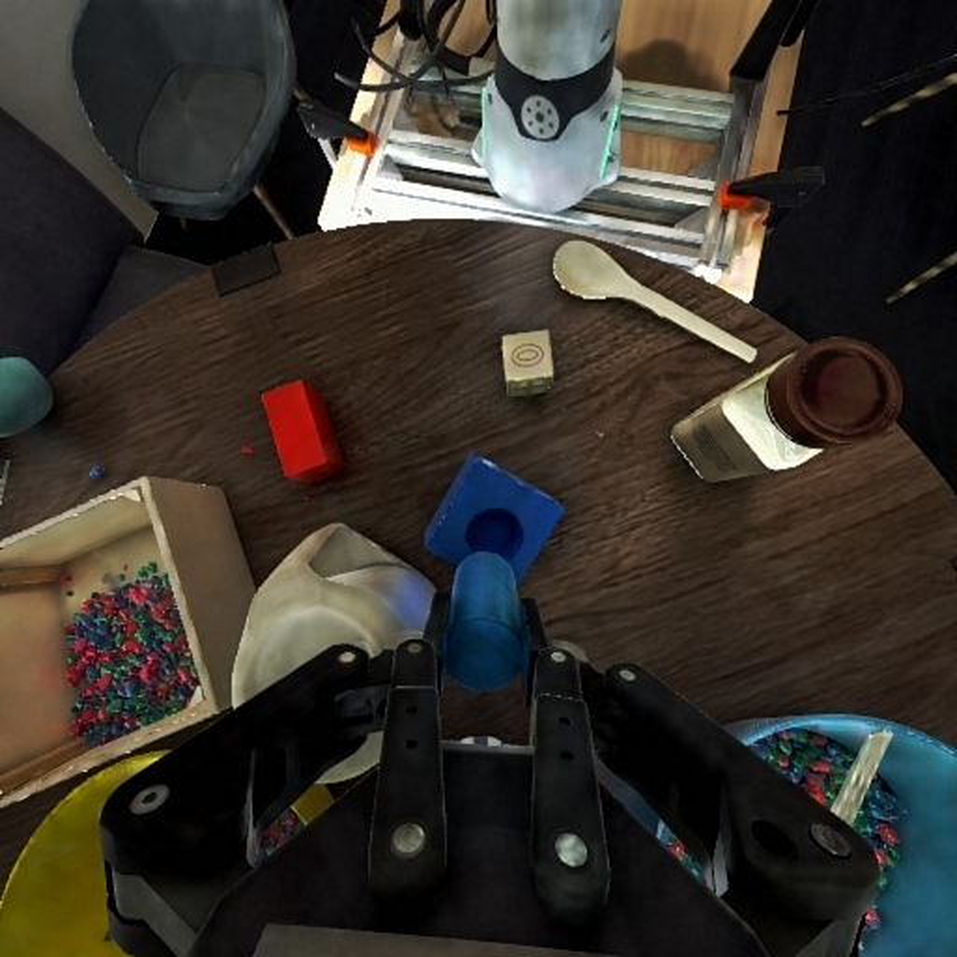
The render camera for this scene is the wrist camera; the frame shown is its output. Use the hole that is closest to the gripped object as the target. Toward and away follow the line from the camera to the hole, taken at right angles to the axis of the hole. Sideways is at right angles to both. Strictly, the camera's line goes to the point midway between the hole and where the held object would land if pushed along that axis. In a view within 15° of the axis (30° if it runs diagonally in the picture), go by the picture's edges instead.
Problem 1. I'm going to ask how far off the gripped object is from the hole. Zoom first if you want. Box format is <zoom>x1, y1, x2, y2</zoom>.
<zoom>340, 470, 600, 730</zoom>
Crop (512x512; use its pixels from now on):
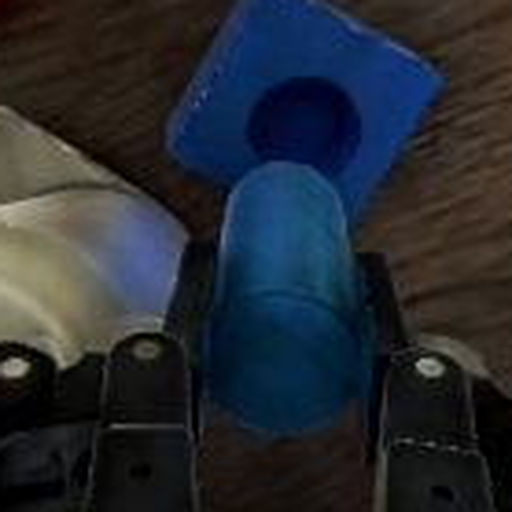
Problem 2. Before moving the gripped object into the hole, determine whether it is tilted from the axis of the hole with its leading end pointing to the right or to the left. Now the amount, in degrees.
8 degrees right
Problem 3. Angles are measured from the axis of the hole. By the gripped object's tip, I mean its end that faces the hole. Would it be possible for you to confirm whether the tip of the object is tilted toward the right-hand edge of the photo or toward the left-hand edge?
It is tilted toward the right-hand edge.
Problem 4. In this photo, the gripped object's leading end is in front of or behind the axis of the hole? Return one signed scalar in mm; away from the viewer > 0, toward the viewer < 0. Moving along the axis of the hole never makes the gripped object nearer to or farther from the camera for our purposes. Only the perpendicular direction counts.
9.9
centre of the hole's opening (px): (304, 133)
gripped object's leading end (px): (284, 215)
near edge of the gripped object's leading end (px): (264, 163)
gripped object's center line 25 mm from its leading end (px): (283, 266)
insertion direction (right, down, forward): [-0.12, -0.19, 0.97]
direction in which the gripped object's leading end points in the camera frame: [0.03, -0.21, 0.98]
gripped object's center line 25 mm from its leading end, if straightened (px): (300, 263)
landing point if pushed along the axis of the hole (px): (274, 180)
